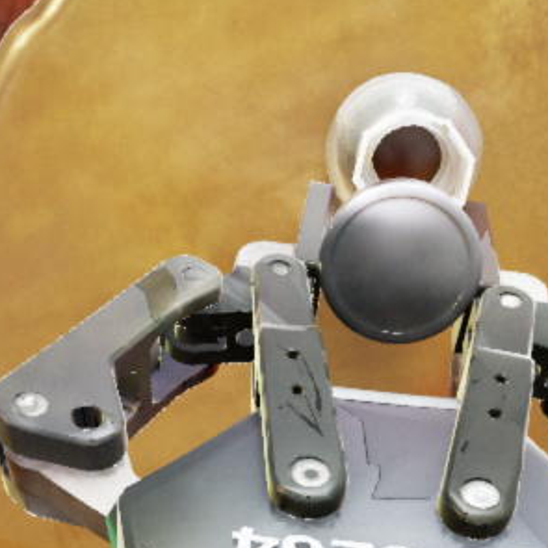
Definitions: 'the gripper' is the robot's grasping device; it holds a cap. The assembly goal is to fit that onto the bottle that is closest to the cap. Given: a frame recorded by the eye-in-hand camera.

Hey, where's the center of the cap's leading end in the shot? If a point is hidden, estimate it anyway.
[398, 251]
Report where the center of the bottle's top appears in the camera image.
[413, 170]
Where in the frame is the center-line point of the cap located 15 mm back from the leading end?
[400, 263]
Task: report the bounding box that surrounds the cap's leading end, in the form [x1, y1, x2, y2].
[323, 177, 473, 322]
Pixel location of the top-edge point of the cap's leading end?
[398, 177]
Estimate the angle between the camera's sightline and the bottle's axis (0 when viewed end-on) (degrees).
6 degrees
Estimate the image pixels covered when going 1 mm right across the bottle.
4.1
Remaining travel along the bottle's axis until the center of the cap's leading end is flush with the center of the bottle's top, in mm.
Unclear when looking along the axis: probably 0 to 19 mm. A look from the side would help.
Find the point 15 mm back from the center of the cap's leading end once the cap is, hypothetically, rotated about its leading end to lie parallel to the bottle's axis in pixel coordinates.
[401, 263]
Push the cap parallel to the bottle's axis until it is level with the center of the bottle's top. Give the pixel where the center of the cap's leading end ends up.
[396, 244]
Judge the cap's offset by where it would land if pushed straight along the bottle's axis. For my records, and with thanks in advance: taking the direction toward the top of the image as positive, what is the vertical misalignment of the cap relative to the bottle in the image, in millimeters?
-18.4 mm
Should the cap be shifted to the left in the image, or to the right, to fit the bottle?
It should be shifted to the right.
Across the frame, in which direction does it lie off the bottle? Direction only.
left
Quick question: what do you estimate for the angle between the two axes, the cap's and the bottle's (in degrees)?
0 degrees
